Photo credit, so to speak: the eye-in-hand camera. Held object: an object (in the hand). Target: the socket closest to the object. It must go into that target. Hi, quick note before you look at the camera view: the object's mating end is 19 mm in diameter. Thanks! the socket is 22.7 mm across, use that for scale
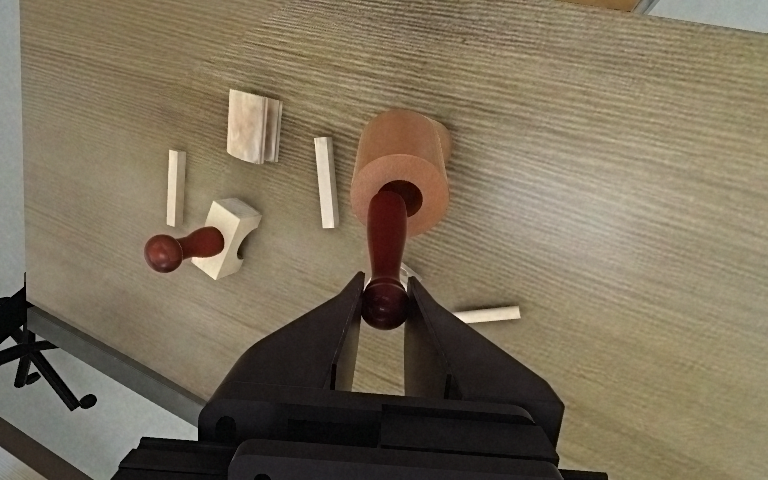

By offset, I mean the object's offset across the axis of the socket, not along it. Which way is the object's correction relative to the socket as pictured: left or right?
Right
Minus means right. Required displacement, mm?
-6 mm
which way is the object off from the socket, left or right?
left
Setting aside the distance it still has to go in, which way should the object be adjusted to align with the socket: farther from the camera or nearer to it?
Nearer
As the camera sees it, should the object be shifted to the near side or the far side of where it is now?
the near side
